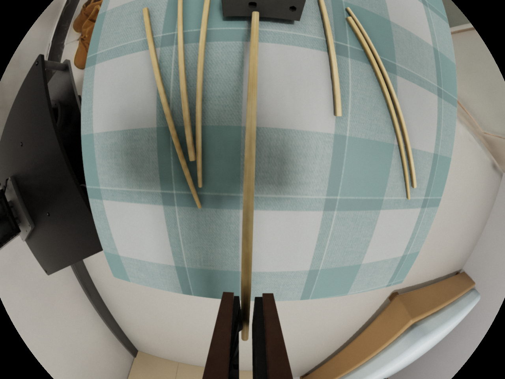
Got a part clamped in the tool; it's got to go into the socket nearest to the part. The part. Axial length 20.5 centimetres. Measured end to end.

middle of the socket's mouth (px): (252, 5)
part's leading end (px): (255, 13)
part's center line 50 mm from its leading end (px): (253, 53)
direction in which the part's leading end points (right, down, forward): [0.03, -0.99, 0.11]
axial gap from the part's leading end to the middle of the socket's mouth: 0.53 cm
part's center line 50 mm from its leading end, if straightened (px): (253, 56)
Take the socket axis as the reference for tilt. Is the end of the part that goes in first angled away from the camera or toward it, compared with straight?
away
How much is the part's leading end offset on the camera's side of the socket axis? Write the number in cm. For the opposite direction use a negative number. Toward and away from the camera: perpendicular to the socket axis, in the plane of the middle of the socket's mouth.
-0.52
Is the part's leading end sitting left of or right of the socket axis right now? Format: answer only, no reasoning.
right
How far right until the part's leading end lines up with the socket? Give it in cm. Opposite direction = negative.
-0.25
